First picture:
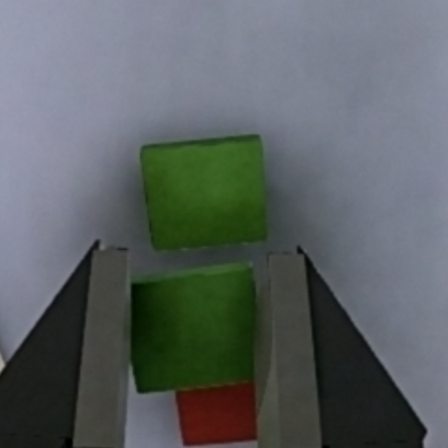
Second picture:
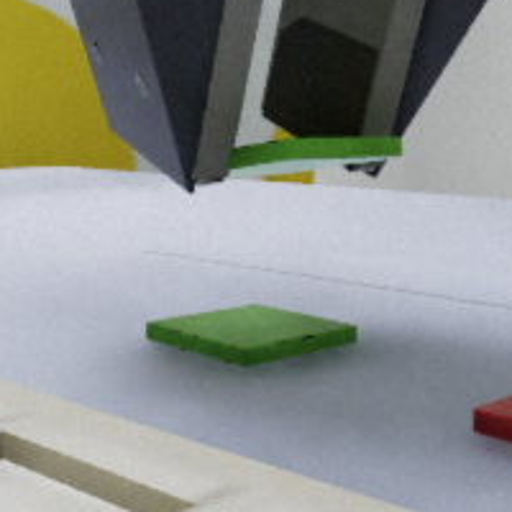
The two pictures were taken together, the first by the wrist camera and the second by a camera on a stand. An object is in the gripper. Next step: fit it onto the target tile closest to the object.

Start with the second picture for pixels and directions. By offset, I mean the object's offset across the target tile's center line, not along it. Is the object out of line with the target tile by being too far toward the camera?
Yes

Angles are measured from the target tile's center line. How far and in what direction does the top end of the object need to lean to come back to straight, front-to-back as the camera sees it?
7° toward the camera

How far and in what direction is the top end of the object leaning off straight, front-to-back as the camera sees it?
7° away from the camera

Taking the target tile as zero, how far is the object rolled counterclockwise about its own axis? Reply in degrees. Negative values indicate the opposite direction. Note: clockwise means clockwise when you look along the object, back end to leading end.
3

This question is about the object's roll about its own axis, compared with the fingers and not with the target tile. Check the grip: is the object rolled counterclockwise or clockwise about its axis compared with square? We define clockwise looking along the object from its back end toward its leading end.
counterclockwise

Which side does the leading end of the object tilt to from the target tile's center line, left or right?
right

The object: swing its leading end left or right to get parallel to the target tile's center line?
left

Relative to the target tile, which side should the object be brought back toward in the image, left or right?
Left

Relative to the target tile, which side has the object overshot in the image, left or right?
Right
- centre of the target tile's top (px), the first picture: (205, 198)
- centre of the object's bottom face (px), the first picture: (192, 327)
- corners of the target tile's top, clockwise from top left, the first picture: (138, 150), (262, 138), (268, 242), (152, 253)
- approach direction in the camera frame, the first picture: [0.04, -0.34, 0.94]
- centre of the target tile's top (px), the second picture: (250, 323)
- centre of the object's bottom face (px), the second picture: (286, 168)
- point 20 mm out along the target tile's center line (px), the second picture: (250, 205)
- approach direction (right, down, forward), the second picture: [0.00, 1.00, 0.10]
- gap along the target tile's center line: 27 mm
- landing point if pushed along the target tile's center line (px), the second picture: (285, 341)
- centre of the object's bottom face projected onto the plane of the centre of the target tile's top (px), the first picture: (189, 250)

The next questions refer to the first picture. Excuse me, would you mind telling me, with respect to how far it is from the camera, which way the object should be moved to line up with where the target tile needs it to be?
Nearer the camera

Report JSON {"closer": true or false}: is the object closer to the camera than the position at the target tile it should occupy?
{"closer": false}
